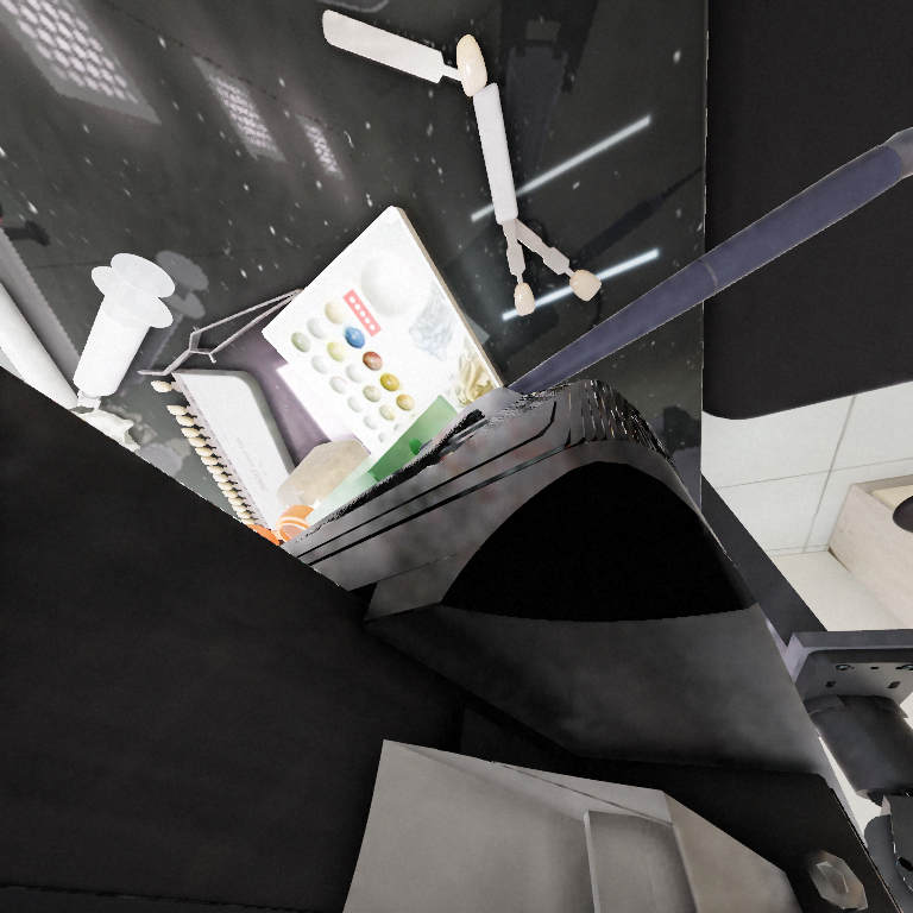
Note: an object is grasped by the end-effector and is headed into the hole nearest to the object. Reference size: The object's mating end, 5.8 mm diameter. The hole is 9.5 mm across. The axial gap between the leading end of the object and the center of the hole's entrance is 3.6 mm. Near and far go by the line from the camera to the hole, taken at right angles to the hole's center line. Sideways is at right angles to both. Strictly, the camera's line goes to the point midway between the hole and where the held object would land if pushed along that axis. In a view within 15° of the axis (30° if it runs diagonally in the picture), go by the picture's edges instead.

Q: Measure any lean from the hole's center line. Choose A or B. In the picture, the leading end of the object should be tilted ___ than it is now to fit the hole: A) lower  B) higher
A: A

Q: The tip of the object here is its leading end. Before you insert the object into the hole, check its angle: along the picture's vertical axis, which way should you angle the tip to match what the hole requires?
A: Down

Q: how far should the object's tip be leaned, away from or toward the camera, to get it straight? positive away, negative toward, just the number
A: +3°

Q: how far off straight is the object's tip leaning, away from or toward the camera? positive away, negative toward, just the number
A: -3°

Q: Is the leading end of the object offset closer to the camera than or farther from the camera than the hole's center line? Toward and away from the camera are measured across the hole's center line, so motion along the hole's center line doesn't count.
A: closer

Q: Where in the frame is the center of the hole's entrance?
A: [418, 448]

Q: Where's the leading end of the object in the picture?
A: [421, 452]

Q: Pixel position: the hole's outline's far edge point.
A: [423, 444]

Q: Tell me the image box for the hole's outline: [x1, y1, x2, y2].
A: [409, 438, 426, 458]

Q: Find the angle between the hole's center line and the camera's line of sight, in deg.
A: 56 degrees

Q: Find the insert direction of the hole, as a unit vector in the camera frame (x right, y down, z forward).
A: [-0.73, 0.47, 0.49]

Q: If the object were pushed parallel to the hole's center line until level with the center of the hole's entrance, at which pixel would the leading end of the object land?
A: [415, 457]

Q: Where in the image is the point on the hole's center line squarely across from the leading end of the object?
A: [424, 444]

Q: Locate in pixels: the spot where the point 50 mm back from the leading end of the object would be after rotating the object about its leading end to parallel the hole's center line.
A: [533, 374]

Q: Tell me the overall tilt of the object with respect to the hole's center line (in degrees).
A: 4 degrees
